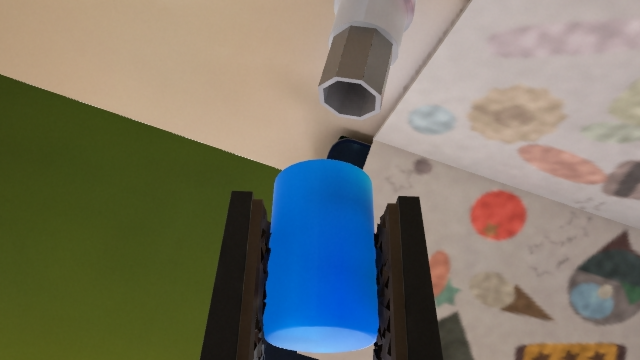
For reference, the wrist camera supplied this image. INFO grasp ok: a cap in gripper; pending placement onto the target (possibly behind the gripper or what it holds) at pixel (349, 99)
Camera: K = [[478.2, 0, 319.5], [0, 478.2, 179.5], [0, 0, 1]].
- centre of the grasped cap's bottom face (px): [323, 186]
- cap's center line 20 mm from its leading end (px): [321, 262]
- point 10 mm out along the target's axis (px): [341, 128]
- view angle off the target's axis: 53 degrees
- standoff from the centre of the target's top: 29.9 mm
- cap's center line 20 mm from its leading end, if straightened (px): [302, 262]
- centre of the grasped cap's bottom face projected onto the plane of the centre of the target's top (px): [348, 92]
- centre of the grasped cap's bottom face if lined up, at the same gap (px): [324, 192]

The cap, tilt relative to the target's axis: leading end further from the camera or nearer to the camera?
further

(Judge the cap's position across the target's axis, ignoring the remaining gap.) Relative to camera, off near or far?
Near

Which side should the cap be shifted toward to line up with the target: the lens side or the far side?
the far side

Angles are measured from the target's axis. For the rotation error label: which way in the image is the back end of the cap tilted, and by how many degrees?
Right, 12°

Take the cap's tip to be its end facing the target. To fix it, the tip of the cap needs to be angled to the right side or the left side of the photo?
It needs to be angled to the right side.
